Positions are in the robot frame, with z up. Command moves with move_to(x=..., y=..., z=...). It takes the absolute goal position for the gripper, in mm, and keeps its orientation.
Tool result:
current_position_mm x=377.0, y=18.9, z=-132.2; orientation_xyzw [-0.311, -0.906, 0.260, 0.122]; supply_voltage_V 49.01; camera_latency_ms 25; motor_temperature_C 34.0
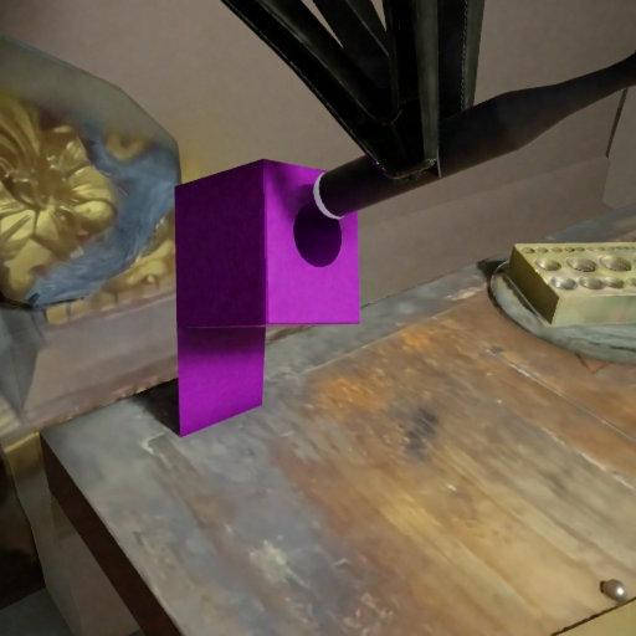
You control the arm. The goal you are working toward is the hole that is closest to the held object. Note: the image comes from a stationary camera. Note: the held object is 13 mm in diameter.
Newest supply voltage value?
49.01 V
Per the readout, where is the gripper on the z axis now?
-132.2 mm
